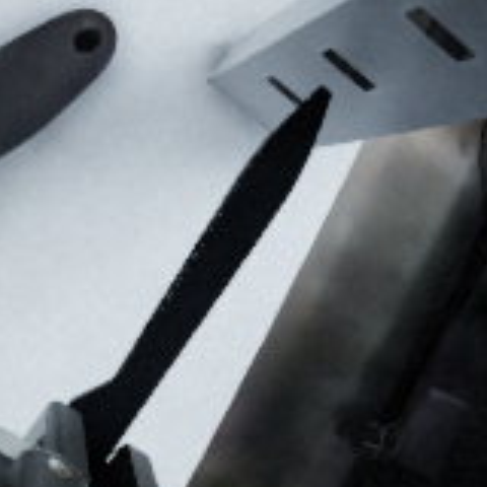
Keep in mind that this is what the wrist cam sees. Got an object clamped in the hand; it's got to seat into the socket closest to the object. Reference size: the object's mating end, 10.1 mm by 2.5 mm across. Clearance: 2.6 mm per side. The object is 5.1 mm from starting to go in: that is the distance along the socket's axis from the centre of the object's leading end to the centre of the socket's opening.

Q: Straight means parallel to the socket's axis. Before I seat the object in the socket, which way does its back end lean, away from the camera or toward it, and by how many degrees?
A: Toward the camera, by 12 degrees.
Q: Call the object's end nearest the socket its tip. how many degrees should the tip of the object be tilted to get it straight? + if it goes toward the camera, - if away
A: +12°
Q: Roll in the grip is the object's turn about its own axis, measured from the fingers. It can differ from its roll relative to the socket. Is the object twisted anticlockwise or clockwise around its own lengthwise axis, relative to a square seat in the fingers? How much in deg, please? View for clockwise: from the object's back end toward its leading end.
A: Can't tell exactly from this view: somewhere between 27° clockwise and 9° anticlockwise. I'd look again from closer, or from another side.
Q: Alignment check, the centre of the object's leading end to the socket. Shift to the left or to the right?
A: right
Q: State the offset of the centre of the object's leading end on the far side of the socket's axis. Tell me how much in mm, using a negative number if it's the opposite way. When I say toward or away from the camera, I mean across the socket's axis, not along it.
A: 7.1
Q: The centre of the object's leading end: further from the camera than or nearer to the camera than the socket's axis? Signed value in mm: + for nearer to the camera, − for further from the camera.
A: -7.1
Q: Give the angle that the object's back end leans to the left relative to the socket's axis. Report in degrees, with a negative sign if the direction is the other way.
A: -3
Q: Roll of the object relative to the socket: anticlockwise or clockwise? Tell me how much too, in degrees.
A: Unclear from this view: somewhere between 32° clockwise and 4° anticlockwise. A closer look or another angle would help.
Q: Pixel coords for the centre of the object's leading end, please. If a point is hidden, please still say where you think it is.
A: (325, 90)
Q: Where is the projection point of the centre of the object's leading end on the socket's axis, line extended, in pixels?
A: (337, 86)
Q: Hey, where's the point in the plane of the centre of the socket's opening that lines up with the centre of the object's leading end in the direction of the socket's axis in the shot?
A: (336, 74)
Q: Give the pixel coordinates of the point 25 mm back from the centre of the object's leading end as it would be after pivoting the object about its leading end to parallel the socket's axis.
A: (269, 168)
